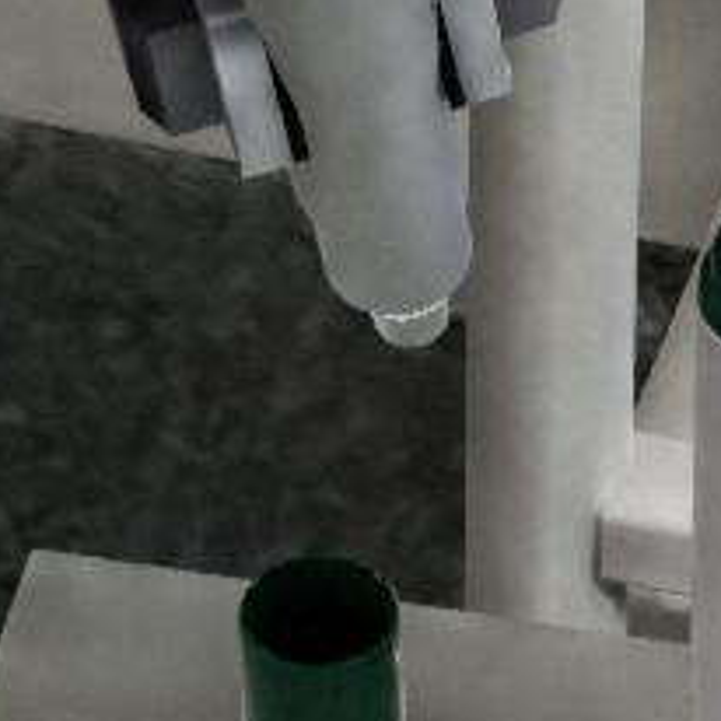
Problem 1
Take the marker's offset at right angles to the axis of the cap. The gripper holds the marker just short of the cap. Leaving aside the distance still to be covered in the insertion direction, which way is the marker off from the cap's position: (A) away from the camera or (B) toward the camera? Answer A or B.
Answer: A
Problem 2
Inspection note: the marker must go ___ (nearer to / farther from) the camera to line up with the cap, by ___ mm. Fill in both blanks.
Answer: Nearer to, 1.7 mm
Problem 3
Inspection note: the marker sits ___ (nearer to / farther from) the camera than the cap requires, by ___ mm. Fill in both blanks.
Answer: Farther from, 1.7 mm
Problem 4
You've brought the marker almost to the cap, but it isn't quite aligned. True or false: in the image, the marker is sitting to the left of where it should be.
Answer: False
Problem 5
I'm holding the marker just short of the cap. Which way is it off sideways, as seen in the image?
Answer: Right.
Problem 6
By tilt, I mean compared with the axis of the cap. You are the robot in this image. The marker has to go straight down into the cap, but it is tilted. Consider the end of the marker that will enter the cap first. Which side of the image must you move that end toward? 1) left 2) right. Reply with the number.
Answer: 1
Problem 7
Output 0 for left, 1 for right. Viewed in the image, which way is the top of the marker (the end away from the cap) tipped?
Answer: 0
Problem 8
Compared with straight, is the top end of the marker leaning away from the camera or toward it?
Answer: Toward
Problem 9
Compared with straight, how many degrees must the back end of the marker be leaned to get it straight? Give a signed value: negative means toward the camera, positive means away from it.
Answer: +14°
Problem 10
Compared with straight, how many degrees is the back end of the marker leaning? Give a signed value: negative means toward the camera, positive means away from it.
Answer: -14°
